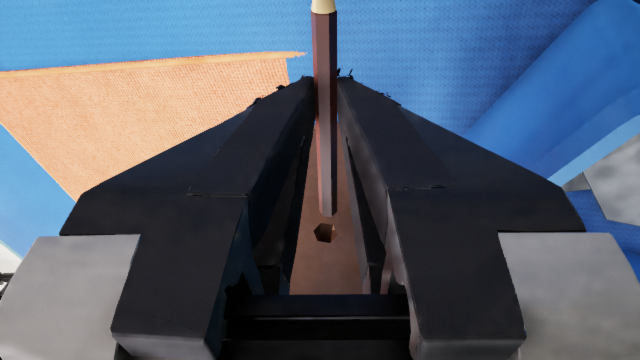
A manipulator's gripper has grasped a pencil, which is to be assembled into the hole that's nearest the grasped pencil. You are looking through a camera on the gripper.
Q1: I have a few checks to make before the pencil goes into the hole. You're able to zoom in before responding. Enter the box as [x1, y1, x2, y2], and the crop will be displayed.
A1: [270, 140, 390, 260]
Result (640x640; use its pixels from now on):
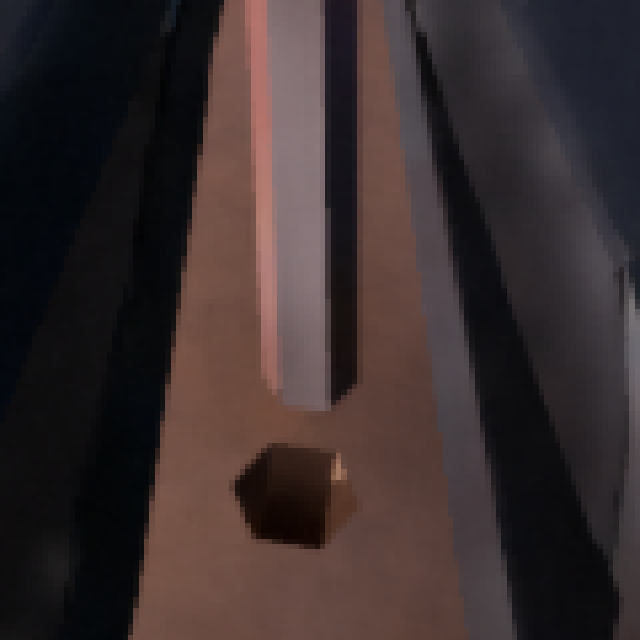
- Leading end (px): [310, 381]
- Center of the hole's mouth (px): [295, 495]
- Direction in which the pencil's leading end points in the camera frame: [0.02, 0.74, 0.67]
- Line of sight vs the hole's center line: 34°
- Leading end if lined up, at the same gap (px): [309, 383]
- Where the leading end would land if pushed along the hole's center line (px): [296, 493]
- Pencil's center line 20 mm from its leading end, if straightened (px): [333, 198]
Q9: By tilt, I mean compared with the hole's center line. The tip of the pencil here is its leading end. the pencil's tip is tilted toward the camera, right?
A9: yes
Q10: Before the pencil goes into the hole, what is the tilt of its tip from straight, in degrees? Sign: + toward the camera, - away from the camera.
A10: +6°
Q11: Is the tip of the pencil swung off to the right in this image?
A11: Yes.
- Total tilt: 8°
